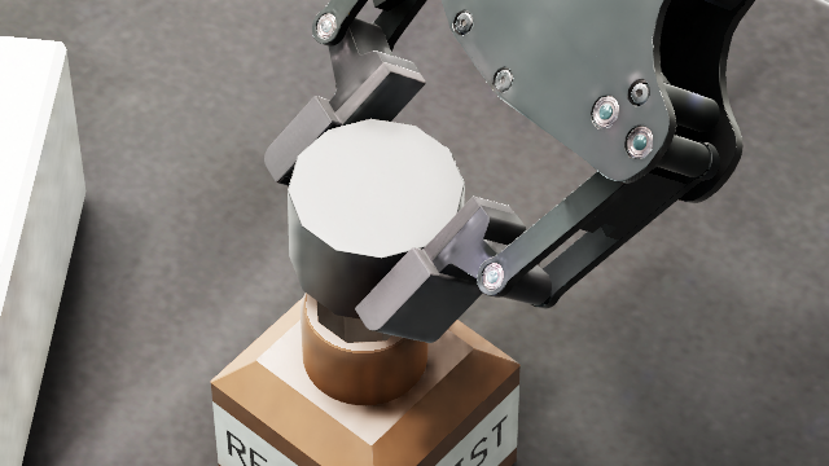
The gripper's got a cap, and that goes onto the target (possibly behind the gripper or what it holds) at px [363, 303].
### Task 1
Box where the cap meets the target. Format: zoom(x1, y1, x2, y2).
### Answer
zoom(220, 70, 530, 380)
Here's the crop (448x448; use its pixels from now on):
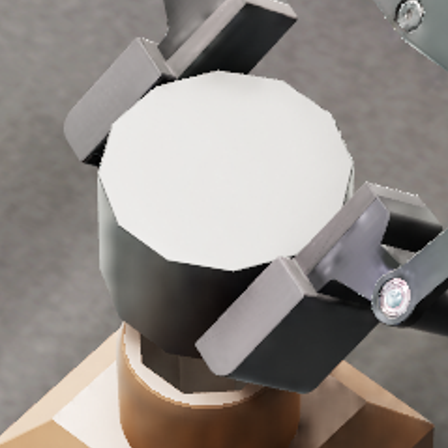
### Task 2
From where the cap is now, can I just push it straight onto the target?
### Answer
No. Move the cap 2.7 mm left and 9.8 mm to the near side. Then push it straight on.
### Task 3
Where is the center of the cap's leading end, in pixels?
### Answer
(225, 264)
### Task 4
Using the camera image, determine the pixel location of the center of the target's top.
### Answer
(207, 337)
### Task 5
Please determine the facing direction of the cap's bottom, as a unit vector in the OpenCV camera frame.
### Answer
[-0.02, 0.60, 0.80]
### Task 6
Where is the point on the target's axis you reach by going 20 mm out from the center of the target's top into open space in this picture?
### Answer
(205, 252)
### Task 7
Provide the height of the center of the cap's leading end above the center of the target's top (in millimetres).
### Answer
3.9 mm
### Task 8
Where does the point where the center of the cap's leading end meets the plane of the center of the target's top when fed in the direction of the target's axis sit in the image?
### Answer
(225, 280)
